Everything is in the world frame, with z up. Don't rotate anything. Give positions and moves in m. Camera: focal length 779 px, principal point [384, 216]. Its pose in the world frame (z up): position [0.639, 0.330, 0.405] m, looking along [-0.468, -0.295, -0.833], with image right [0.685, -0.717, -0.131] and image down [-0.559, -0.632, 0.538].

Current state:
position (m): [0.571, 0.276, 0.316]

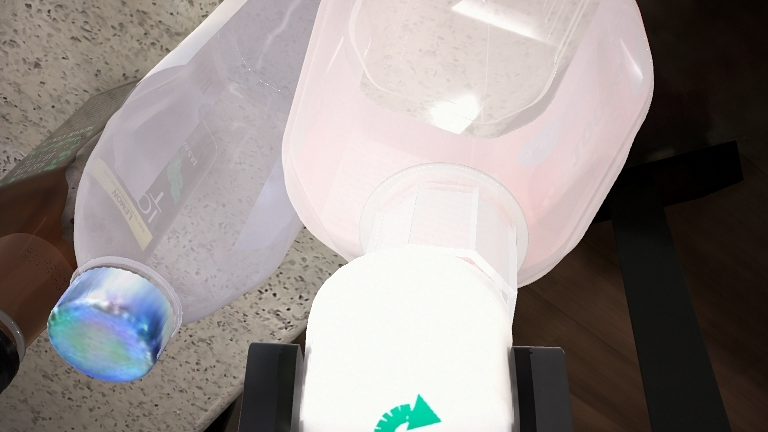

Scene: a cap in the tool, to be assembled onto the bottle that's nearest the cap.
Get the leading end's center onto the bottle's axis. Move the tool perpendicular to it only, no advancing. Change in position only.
[0.003, -0.003, 0.000]
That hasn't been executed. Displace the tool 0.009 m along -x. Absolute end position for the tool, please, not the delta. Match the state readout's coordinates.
[0.562, 0.276, 0.316]
